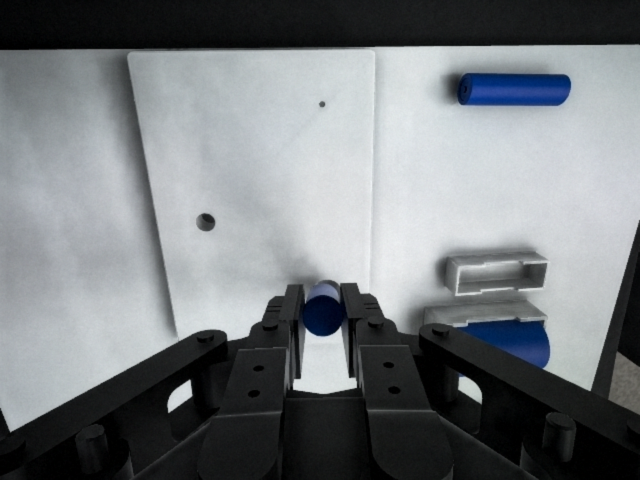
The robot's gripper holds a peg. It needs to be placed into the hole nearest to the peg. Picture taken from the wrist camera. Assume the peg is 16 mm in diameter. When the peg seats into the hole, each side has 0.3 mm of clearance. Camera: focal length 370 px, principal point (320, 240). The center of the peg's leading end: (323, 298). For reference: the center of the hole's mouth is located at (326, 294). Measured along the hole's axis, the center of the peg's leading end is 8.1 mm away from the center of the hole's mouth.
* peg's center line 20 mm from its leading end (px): (323, 304)
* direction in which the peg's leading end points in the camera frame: [0.01, 0.03, 1.00]
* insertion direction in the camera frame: [-0.11, -0.34, 0.94]
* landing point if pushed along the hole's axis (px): (321, 291)
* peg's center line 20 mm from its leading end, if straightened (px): (328, 319)

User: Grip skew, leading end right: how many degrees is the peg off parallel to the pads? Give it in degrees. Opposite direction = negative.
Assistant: 0.4

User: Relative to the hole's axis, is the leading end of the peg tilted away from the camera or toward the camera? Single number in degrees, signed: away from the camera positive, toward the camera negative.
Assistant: 22.3

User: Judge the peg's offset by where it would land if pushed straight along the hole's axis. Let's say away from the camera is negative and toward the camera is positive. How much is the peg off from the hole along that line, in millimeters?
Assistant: +2.1 mm

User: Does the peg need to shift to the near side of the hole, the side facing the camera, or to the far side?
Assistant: far
